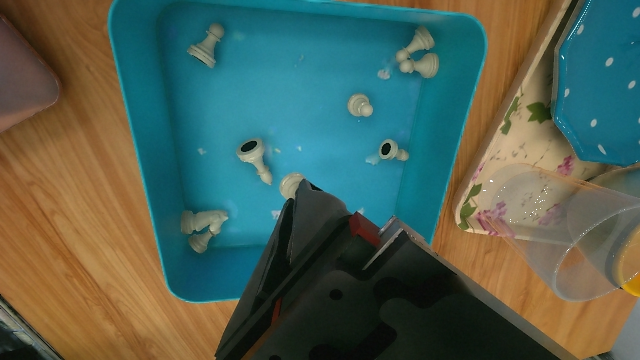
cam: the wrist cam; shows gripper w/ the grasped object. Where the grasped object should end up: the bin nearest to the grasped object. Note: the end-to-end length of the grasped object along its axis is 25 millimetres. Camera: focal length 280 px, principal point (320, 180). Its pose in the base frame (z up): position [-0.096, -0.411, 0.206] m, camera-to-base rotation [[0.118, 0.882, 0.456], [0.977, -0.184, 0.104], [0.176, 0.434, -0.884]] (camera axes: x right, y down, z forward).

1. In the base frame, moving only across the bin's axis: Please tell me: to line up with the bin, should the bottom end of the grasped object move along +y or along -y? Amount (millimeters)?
+y, 11.6 mm

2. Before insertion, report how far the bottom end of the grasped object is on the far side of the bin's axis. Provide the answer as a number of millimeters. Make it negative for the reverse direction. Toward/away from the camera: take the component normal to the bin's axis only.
-3.1

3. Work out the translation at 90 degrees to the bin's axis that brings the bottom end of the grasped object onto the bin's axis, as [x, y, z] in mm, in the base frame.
[2.1, 11.6, 0.0]

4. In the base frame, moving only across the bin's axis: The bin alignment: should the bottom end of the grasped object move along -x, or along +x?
+x

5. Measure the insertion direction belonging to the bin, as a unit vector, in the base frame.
[0.00, 0.00, -1.00]

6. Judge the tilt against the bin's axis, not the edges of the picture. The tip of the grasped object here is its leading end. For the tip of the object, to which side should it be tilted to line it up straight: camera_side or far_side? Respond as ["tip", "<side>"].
["tip", "far_side"]

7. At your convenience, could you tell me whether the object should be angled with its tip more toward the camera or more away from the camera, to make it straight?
Away

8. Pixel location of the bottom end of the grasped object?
(292, 184)

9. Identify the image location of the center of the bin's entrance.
(312, 181)

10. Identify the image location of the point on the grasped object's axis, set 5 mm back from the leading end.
(296, 189)

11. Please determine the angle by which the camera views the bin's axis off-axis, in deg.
28°

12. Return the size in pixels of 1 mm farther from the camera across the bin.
1.5

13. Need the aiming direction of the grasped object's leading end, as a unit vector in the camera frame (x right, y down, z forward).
[-0.46, -0.46, 0.76]

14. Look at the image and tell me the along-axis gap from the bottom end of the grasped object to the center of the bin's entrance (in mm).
4.0 mm

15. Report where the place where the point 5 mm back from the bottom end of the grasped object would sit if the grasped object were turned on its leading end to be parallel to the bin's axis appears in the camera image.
(293, 189)

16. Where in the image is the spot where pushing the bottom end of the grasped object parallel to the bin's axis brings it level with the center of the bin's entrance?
(292, 181)
